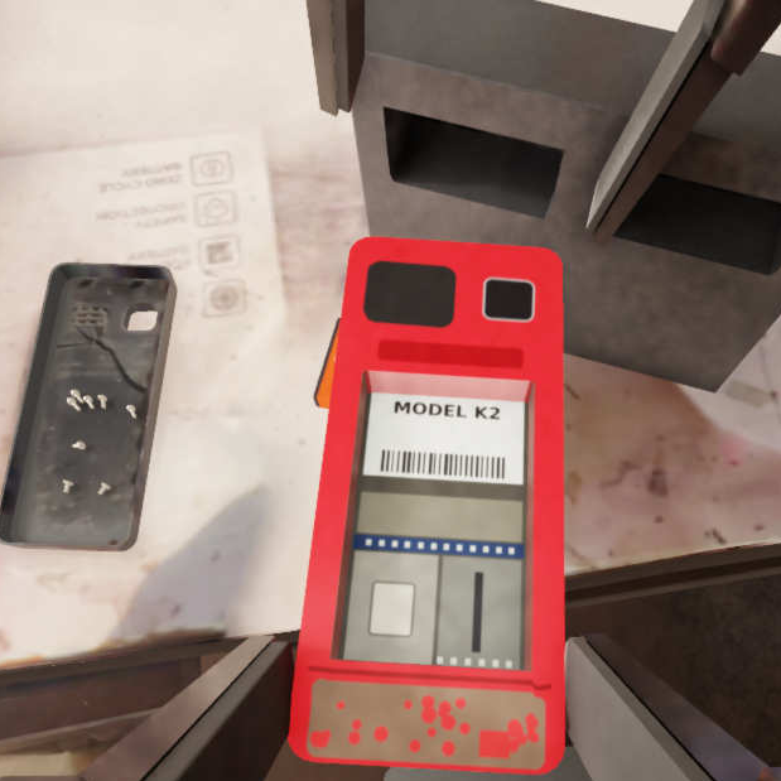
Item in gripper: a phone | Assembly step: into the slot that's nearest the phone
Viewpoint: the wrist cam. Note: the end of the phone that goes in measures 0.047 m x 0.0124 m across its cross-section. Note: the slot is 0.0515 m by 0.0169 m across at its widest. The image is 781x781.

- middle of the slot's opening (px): x=470, y=166
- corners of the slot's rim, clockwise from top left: x=383, y=106, x=563, y=150, x=548, y=220, x=389, y=180
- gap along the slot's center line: 5.42 cm
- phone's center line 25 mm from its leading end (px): x=450, y=359
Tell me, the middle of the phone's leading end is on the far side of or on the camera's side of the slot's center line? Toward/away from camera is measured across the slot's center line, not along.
camera's side
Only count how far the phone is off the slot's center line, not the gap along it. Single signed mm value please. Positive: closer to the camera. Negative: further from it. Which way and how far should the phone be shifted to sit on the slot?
-18.3
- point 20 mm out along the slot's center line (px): x=450, y=220
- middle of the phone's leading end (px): x=455, y=271
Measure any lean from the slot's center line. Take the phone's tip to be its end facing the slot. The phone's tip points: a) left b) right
a
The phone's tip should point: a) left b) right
b
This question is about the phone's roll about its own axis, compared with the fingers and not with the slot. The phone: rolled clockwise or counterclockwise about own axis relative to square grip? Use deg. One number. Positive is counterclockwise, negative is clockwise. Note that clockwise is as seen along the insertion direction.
0
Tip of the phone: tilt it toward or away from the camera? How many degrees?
Toward, 7°
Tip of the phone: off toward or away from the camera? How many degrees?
Away, 7°
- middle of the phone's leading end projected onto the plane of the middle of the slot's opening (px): x=516, y=101
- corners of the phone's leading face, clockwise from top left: x=357, y=235, x=556, y=248, x=542, y=303, x=366, y=291
